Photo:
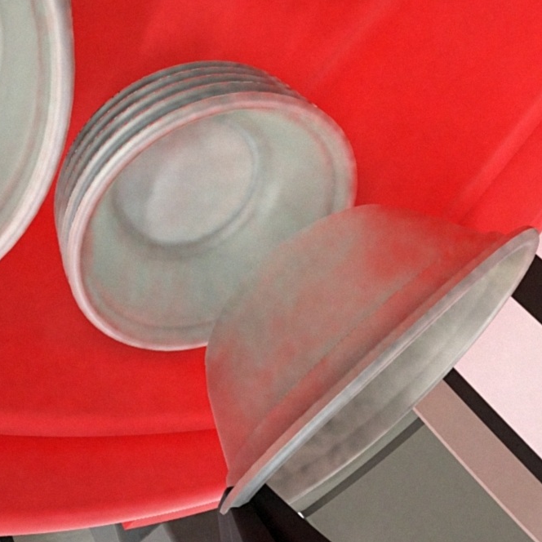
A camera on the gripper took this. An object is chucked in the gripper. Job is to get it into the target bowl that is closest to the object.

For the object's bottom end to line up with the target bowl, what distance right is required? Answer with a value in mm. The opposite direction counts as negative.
-13.6

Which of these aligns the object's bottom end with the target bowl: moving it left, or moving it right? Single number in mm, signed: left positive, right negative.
+13.6

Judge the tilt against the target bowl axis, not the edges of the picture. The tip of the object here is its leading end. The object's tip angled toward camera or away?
toward

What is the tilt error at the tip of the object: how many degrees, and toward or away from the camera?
4° toward the camera

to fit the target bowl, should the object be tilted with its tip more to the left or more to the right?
right

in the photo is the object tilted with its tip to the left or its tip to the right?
left

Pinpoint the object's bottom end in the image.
(305, 297)

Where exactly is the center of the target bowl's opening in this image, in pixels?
(230, 247)

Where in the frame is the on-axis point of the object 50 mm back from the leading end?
(392, 388)

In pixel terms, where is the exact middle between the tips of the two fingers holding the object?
(237, 491)

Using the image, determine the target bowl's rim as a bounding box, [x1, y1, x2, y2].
[83, 108, 349, 343]

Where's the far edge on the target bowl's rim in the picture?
(277, 307)

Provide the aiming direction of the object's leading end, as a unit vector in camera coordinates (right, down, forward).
[-0.65, -0.59, 0.48]

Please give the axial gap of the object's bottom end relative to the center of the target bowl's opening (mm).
44.2 mm

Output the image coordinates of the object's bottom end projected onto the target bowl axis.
(277, 317)

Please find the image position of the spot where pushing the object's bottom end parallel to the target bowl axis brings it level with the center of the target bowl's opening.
(254, 230)
